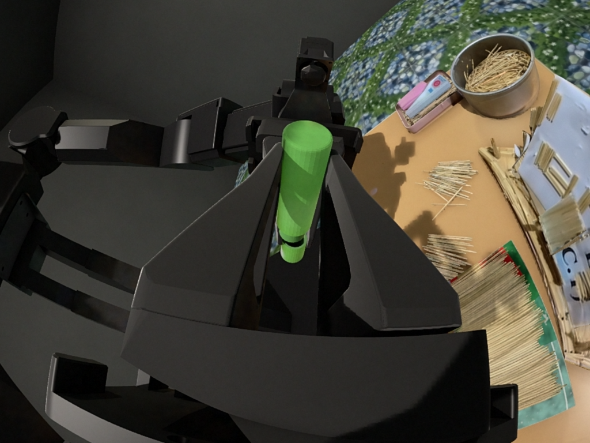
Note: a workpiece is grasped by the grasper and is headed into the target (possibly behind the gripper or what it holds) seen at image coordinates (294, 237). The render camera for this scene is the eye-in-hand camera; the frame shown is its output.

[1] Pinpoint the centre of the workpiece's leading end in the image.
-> [292, 231]
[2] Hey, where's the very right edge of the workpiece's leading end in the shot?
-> [304, 233]
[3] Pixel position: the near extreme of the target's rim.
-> [293, 247]
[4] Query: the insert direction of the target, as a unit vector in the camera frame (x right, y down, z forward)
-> [-0.08, 0.56, 0.83]
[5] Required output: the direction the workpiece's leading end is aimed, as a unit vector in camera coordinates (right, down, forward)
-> [-0.10, 0.56, 0.82]
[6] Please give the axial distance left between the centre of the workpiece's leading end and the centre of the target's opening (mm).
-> 39.6 mm
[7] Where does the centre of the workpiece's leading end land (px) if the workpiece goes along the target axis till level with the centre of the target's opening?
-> [287, 260]
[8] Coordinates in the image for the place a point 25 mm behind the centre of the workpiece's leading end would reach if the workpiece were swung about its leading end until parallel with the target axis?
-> [296, 204]
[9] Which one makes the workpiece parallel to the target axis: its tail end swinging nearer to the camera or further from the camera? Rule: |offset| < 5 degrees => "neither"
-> neither
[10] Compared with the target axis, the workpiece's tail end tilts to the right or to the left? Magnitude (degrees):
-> right, 1 degree
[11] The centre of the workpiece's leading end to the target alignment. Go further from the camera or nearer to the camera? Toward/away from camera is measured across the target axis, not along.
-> further
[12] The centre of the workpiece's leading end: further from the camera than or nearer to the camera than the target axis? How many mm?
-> nearer, 19.6 mm
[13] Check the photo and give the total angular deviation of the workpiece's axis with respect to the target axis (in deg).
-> 1 degree
